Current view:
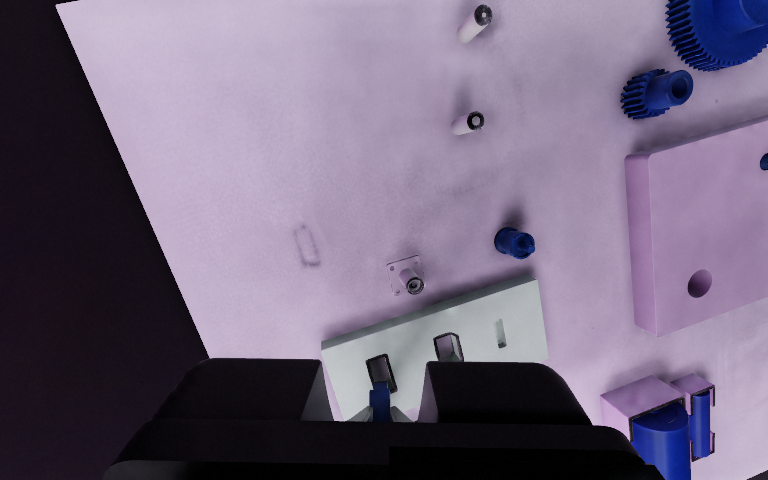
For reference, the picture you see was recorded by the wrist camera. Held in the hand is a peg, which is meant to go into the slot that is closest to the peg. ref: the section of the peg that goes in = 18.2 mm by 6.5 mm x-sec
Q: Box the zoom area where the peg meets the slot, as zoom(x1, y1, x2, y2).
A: zoom(310, 310, 430, 430)
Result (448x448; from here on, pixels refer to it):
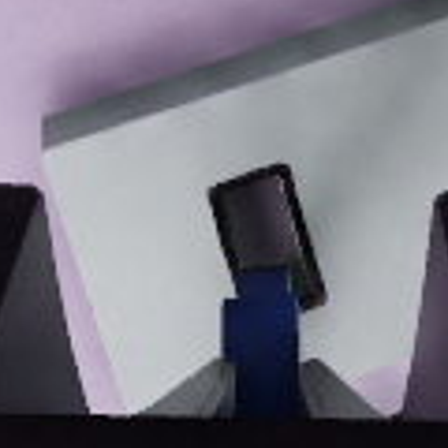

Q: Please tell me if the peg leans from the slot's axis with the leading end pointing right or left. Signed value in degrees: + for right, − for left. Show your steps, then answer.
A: Leading end at (270, 330)
10 mm back along its center line: (268, 379)
If it were straight, that would be at (285, 384)
The difference has a component of 14.4 px left
At about 8.12 px/mm, that's 14.4 / 8.12 = 1.8 mm
Its rear end leans asin(1.8 / 10) = 10° that way, so its leading end points right
=> 10

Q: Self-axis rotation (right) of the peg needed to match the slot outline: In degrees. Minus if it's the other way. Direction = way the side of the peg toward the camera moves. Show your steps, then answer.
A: Across its leading end, its midline runs from (246, 333) to (294, 328)
Matched to the slot, that would run from (246, 336) to (294, 325)
So it's rolled about 9° right
=> -9

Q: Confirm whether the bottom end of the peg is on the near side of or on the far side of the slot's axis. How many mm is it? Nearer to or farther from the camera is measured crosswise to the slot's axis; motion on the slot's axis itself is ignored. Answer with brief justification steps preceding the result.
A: Leading end at (270, 330), slot at (267, 247)
Gap along the axis ≈ 5.1 mm
Pushed straight in, it lands at (263, 305)
Its miss has a component of 54.4 px to the far side
Scale that way ≈ 6.38 px/mm
Offset = 54.4 / 6.38 = 8.5 mm
=> 8.5 mm to the far side

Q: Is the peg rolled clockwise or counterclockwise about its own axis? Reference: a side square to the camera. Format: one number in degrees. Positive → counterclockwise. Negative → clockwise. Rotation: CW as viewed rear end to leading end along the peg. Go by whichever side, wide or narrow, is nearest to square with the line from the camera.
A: 8

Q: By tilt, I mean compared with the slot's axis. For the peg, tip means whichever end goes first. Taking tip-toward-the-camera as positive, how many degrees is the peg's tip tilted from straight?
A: -8 degrees

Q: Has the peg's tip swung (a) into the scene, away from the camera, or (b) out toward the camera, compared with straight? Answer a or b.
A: a

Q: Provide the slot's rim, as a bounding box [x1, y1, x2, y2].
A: [218, 173, 315, 319]

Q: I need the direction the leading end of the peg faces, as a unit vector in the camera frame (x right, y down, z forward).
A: [0.02, -0.12, 0.99]

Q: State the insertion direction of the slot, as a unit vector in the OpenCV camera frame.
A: [-0.19, -0.20, 0.96]
